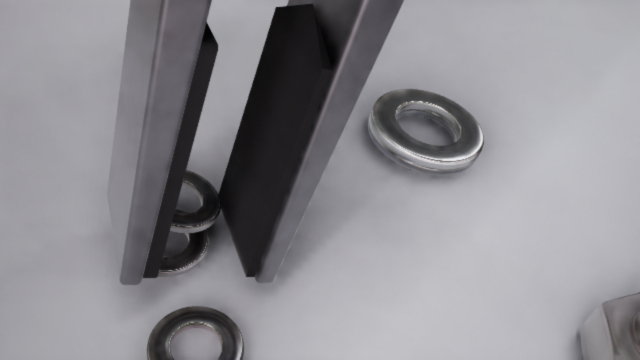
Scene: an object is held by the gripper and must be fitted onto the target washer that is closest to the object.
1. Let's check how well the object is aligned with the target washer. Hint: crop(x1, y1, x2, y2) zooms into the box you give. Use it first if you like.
crop(90, 110, 280, 300)
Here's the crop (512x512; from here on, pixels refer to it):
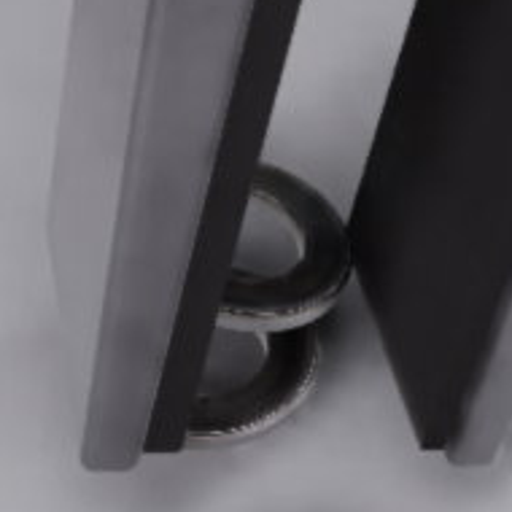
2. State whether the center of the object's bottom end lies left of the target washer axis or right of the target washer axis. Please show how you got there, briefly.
Leading end at (240, 247), target washer at (206, 345)
Gap along the axis ≈ 4.3 mm
Pushed straight on, it lands at (238, 280)
Its miss has a component of 29.0 px right
Scale that way ≈ 11.56 px/mm
Offset = 29.0 / 11.56 = 2.5 mm
Answer: right
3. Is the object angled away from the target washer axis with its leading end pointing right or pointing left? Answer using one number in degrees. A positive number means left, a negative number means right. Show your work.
Leading end at (240, 247)
10 mm back along its center line: (268, 169)
If it were straight, that would be at (245, 167)
The difference has a component of 22.9 px right
At about 12.04 px/mm, that's 22.9 / 12.04 = 1.9 mm
Its rear end leans asin(1.9 / 10) = 11° that way, so its leading end points left
Answer: 11
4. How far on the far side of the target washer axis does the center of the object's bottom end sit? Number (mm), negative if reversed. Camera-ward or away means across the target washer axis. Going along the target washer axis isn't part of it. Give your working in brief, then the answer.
Leading end at (240, 247), target washer at (206, 345)
Gap along the axis ≈ 4.3 mm
Pushed straight on, it lands at (238, 280)
Its miss has a component of 66.0 px away from the camera
Scale that way ≈ 8.51 px/mm
Offset = 66.0 / 8.51 = 7.8 mm
Answer: 7.8
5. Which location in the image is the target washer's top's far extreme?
(211, 262)
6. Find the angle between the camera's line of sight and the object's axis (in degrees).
45°
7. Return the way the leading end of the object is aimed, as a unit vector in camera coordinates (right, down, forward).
[-0.38, 0.69, 0.62]
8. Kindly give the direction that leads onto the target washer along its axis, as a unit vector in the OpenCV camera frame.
[-0.20, 0.71, 0.68]
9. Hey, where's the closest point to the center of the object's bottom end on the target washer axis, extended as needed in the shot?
(207, 312)
